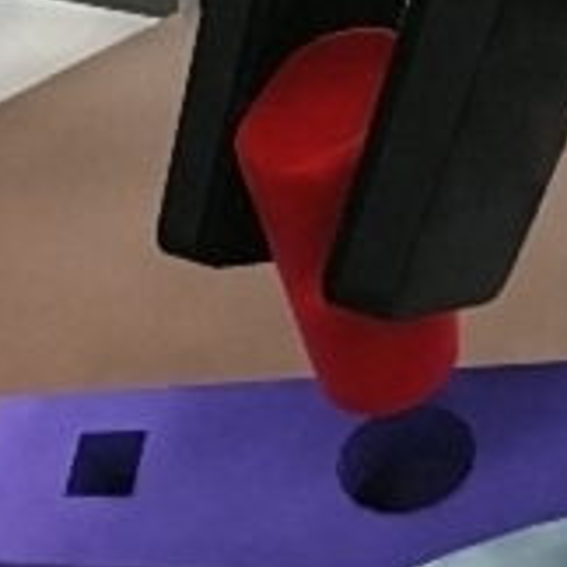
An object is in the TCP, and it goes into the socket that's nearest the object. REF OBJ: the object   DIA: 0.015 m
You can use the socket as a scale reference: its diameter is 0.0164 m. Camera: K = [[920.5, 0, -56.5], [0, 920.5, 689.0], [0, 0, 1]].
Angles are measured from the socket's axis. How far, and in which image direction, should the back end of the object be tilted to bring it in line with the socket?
2° to the right
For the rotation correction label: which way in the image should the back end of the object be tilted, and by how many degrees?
Right, 2°
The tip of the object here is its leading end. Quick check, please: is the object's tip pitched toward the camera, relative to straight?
No
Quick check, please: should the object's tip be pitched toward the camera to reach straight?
Yes
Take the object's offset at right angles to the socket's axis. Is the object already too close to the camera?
No
